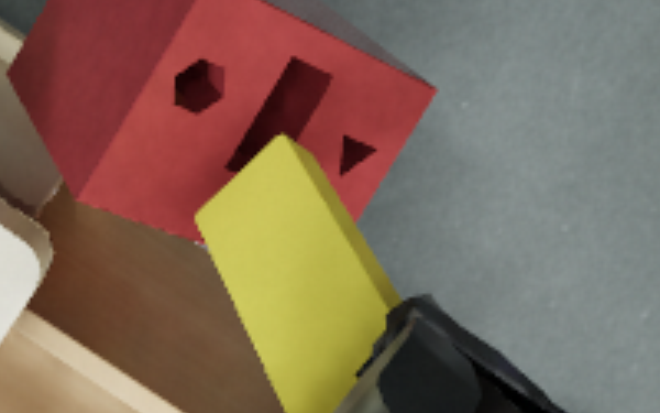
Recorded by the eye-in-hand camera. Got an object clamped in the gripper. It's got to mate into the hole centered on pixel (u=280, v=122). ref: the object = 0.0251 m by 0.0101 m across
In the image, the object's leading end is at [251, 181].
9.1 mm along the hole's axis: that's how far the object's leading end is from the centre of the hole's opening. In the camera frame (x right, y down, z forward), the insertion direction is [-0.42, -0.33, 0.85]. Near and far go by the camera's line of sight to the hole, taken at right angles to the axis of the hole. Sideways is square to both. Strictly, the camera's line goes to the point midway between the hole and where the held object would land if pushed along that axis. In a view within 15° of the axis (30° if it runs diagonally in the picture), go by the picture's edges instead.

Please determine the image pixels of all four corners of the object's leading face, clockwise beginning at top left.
[192, 214], [282, 130], [309, 149], [221, 230]
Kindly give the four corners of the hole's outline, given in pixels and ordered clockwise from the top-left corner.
[292, 55], [335, 76], [269, 186], [224, 168]
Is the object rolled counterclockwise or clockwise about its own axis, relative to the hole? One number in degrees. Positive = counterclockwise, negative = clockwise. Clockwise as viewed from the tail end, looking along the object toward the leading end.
-10.3
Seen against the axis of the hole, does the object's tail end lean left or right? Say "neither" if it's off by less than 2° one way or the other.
left
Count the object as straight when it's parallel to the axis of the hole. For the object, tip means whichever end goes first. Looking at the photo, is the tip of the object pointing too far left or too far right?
It's pointing too far right.
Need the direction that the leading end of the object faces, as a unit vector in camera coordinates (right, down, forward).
[-0.38, -0.53, 0.76]
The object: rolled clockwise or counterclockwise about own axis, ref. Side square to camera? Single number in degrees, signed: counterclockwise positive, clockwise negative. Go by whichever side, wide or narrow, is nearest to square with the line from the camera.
20.2
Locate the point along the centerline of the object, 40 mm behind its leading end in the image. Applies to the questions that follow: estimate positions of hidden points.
[338, 341]
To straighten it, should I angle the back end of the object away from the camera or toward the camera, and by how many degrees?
Toward the camera, 9.3 degrees
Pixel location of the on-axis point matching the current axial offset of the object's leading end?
[300, 142]
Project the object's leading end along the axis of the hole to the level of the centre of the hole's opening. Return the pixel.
[232, 159]
